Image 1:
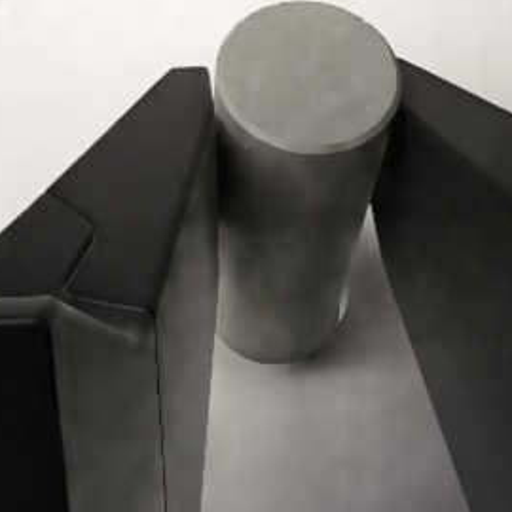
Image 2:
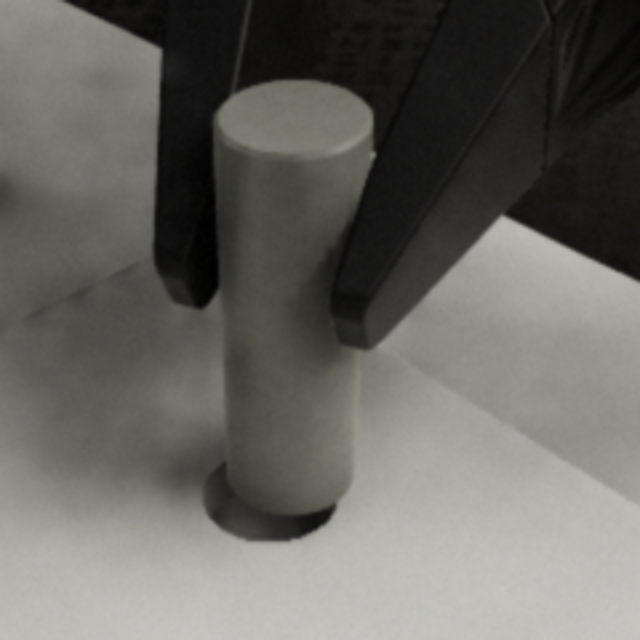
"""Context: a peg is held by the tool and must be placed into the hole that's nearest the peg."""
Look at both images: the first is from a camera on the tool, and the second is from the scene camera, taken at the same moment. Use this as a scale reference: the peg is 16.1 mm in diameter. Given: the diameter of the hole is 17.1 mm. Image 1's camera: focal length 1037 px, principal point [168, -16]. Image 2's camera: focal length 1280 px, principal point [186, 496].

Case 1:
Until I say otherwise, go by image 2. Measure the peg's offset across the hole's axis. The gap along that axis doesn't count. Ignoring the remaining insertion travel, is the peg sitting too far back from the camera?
Yes.

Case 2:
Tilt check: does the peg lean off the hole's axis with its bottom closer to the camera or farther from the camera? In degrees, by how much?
1° farther

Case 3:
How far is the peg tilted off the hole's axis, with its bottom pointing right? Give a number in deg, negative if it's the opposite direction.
-1

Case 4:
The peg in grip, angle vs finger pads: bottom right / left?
Right
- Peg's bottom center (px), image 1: [270, 300]
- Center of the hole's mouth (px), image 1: [279, 281]
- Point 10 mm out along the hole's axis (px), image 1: [288, 247]
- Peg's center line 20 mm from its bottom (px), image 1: [282, 226]
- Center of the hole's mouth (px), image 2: [270, 493]
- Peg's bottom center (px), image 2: [290, 473]
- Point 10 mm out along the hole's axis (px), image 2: [268, 433]
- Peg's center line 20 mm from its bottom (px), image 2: [291, 348]
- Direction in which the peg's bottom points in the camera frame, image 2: [0.05, 0.71, 0.70]
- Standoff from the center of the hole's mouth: 1 mm
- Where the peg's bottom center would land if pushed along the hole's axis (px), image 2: [290, 481]
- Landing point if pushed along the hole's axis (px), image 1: [269, 304]
